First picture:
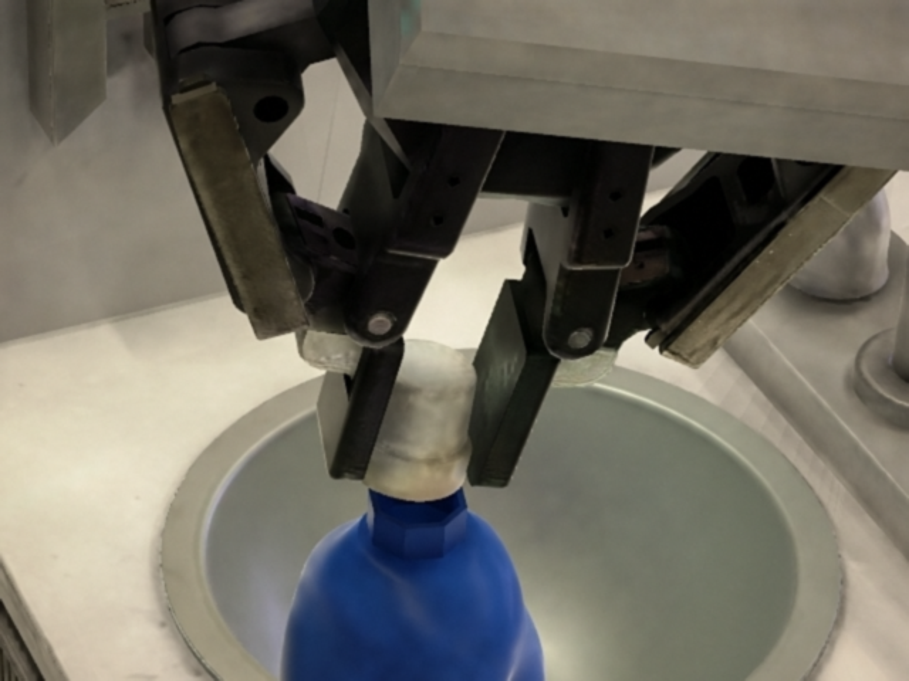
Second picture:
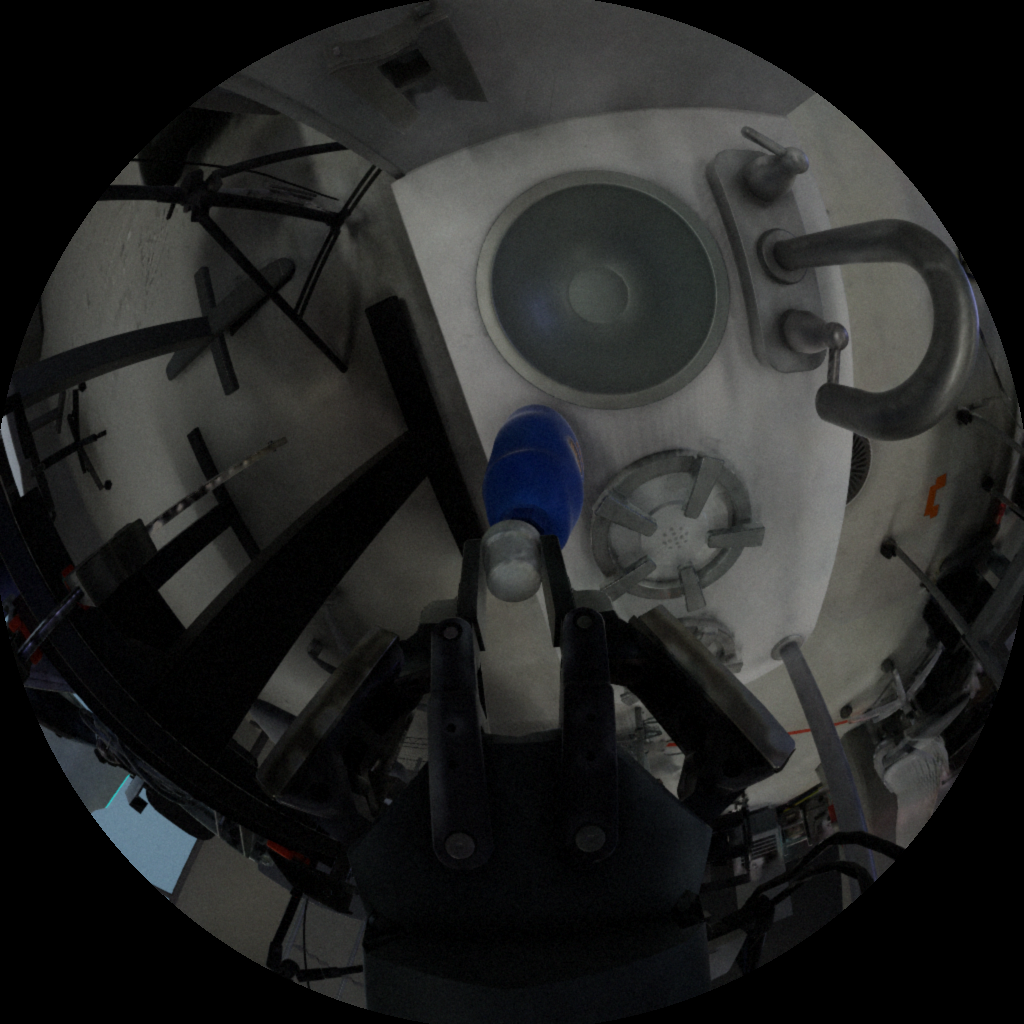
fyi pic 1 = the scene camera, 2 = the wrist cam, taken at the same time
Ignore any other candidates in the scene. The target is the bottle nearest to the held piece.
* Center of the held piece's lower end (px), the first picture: (402, 464)
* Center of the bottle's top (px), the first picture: (417, 497)
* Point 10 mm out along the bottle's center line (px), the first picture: (419, 457)
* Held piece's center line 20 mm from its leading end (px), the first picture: (425, 381)
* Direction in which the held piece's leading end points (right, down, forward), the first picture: [-0.23, 0.81, 0.53]
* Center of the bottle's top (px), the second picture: (521, 536)
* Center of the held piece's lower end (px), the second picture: (511, 546)
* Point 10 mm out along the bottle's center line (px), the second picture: (518, 550)
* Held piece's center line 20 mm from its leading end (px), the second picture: (514, 577)
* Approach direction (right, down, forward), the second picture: [0.15, -0.49, 0.86]
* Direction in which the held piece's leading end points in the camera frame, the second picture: [-0.05, -0.47, 0.88]
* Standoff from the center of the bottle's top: 8.1 mm
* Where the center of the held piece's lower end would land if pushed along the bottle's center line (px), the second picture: (514, 535)
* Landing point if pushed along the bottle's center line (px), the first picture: (401, 496)

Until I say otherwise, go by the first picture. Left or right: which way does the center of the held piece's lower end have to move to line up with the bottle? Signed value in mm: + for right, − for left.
3.2

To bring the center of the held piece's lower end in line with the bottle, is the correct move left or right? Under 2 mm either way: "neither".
Right

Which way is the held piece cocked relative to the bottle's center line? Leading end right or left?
Left

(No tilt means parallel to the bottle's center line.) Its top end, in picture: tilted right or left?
right

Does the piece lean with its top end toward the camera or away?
away
